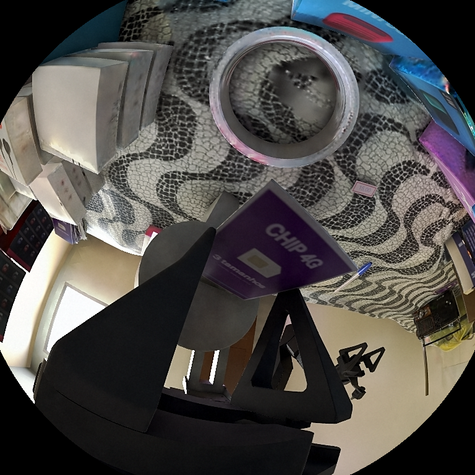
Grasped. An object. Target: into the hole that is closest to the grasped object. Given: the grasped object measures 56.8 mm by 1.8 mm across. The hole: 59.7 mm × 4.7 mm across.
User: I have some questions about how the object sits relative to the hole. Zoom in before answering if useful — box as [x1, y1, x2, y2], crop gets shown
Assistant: [150, 160, 410, 420]
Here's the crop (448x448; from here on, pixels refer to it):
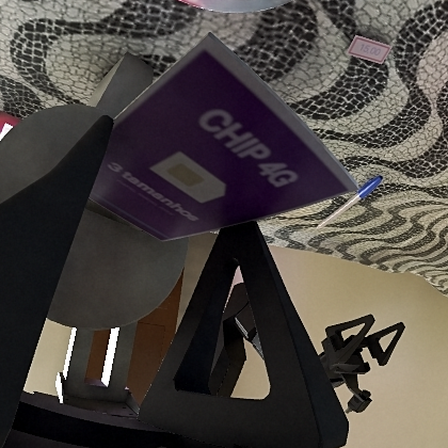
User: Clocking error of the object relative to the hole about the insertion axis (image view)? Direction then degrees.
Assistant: CW 10 deg
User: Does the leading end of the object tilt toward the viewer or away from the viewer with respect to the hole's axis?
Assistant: Away
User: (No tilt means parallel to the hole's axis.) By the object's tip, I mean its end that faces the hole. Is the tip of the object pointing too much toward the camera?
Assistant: No
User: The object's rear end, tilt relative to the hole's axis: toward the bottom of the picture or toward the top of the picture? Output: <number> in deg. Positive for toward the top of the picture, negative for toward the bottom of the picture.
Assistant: -1
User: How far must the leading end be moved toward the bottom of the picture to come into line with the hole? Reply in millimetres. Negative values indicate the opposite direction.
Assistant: -2
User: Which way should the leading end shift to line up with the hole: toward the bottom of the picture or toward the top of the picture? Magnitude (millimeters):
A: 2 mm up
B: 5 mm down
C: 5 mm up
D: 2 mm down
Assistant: A
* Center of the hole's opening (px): [101, 210]
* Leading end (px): [112, 210]
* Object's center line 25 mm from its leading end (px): [142, 198]
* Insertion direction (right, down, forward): [-0.58, 0.41, 0.71]
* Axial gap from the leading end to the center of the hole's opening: 8 mm
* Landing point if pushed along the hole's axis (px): [103, 214]
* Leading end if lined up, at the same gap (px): [109, 206]
